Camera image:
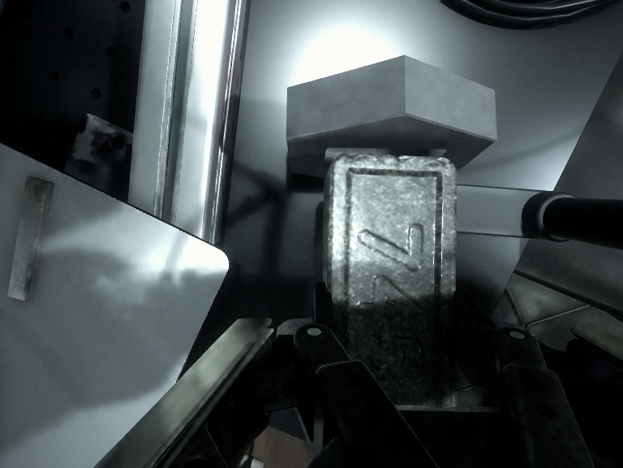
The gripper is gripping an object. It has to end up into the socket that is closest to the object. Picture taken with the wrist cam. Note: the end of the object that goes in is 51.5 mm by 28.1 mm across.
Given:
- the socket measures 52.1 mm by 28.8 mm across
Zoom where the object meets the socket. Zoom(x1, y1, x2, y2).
zoom(190, 80, 570, 460)
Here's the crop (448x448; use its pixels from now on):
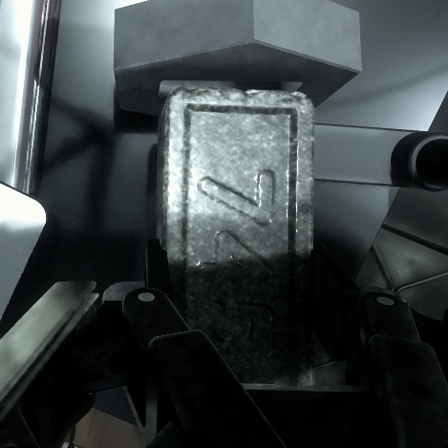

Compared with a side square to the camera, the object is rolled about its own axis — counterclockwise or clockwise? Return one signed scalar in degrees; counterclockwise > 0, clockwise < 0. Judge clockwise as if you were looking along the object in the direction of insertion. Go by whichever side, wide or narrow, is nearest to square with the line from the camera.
-12

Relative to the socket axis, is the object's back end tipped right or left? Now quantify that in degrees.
1° left

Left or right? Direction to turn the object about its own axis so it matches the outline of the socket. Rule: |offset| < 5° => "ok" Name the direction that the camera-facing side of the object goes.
ok

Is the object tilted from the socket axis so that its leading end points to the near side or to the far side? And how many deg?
3° to the near side

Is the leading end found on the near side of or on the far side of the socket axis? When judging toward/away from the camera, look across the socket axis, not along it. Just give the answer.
Near side

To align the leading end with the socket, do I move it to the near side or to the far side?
Far side

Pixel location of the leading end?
(231, 95)

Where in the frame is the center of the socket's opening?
(225, 93)

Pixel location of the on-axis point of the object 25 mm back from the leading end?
(230, 164)

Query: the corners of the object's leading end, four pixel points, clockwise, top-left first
(173, 82), (305, 86), (279, 106), (167, 103)

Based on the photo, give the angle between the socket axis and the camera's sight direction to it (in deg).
72

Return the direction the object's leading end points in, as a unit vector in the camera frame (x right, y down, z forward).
[0.02, -1.00, 0.08]

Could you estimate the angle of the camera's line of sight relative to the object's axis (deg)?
75

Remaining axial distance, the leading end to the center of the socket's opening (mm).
4.1 mm

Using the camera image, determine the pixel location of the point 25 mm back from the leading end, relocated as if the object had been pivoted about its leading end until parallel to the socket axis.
(232, 163)

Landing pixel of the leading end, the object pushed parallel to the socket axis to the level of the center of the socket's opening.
(231, 84)
